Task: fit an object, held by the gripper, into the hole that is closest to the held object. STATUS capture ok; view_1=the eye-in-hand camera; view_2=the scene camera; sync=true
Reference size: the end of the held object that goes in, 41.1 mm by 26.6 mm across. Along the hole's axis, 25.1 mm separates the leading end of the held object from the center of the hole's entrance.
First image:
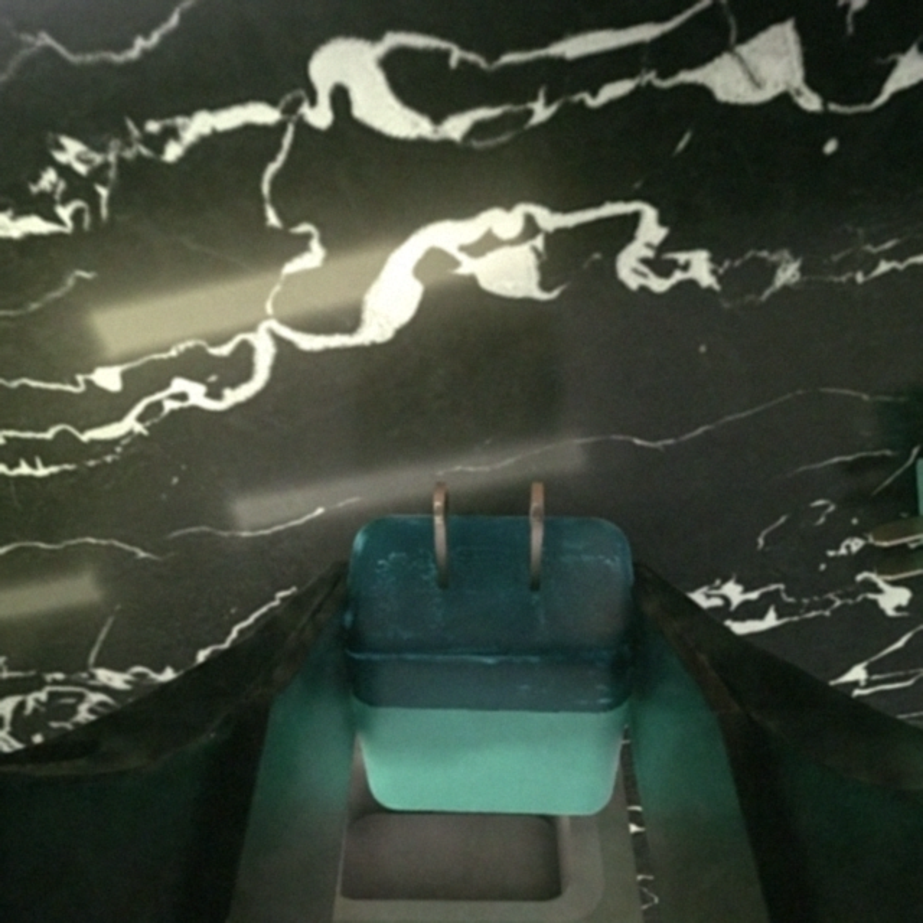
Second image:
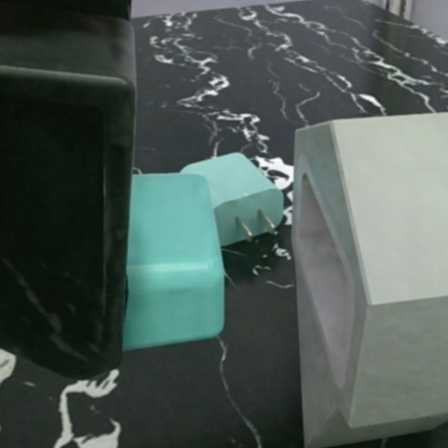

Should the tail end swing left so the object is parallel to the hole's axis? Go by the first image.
no
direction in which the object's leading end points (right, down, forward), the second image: [0.97, -0.08, 0.21]
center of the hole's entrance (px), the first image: (450, 820)
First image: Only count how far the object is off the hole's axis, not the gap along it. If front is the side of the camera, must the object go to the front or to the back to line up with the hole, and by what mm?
To the back, 1.5 mm.
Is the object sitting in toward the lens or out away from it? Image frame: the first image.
in
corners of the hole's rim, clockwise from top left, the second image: (302, 163), (349, 279), (337, 374), (298, 252)
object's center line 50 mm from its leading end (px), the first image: (489, 551)
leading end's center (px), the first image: (491, 750)
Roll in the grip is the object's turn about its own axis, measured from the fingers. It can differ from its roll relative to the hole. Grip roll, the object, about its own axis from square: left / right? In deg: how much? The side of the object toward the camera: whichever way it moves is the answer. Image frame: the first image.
left, 2°
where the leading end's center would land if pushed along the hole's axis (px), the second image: (312, 240)
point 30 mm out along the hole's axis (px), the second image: (198, 276)
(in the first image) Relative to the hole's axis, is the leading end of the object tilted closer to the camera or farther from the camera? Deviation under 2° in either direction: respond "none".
farther
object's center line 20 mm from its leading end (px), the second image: (134, 257)
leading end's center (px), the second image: (215, 250)
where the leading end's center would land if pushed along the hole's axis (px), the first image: (488, 828)
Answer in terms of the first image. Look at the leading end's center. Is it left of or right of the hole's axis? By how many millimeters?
right, 7.2 mm
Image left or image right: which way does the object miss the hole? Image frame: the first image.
Image right
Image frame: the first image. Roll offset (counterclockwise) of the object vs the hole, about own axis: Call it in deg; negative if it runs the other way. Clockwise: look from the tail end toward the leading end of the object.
-2
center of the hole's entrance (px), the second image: (318, 263)
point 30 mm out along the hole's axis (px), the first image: (449, 725)
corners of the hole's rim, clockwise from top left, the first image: (340, 749), (563, 751), (576, 901), (321, 899)
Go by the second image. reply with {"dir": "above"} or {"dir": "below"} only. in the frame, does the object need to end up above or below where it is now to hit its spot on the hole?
{"dir": "below"}
